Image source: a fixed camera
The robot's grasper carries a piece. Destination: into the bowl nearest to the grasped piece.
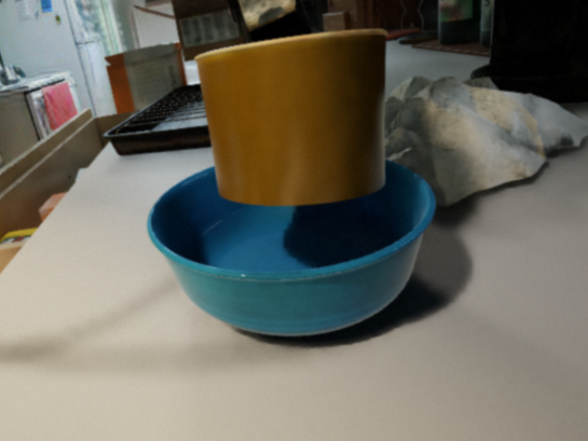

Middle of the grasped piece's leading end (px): (297, 184)
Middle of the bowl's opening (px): (277, 194)
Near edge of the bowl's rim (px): (283, 271)
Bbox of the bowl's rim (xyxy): [152, 150, 426, 271]
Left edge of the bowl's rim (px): (155, 206)
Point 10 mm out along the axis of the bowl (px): (274, 173)
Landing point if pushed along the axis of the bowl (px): (298, 199)
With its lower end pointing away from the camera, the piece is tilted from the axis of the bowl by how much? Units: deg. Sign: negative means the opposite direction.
-9
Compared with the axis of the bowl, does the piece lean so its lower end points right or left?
Left
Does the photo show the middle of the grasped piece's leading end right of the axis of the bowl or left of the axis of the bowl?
Right
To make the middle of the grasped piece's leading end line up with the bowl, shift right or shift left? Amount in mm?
Left, 8.5 mm
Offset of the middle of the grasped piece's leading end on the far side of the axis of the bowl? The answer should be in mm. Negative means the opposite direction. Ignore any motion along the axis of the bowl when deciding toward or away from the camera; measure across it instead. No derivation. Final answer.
-6.9
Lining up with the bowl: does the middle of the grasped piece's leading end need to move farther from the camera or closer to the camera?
Farther
